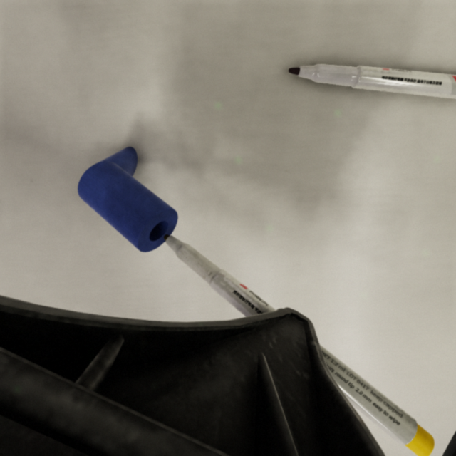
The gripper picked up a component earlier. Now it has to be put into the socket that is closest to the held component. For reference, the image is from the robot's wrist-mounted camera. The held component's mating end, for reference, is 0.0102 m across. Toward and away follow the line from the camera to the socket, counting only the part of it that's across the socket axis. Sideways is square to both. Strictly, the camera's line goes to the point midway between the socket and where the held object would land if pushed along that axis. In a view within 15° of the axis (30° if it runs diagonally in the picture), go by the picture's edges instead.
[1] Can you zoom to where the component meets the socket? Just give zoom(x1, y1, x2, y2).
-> zoom(150, 200, 250, 300)
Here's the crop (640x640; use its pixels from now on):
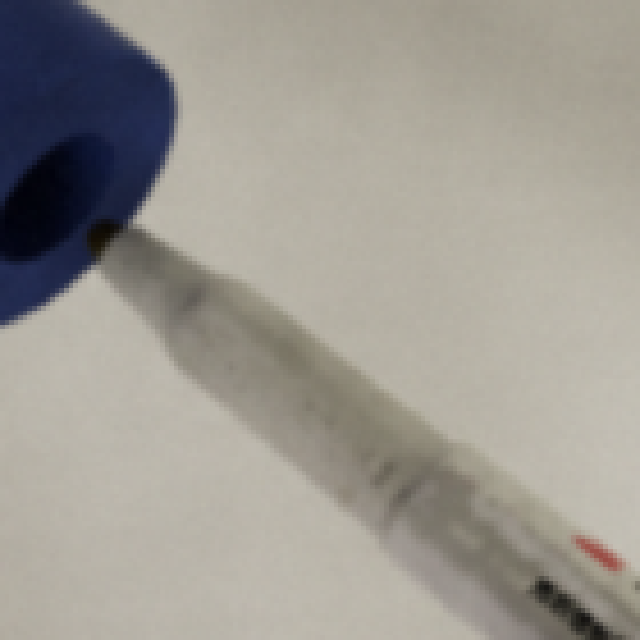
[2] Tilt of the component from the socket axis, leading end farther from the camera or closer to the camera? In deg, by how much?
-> closer, 5°
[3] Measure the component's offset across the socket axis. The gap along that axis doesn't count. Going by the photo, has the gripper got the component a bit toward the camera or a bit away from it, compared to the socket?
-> A bit away from the camera, 5.6 mm.
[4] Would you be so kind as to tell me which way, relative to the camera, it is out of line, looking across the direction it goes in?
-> Away from the camera
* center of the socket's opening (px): (55, 198)
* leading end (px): (92, 228)
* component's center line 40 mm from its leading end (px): (519, 572)
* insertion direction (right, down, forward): [-0.76, -0.57, 0.30]
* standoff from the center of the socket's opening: 0.0010 m
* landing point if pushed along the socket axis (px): (83, 221)
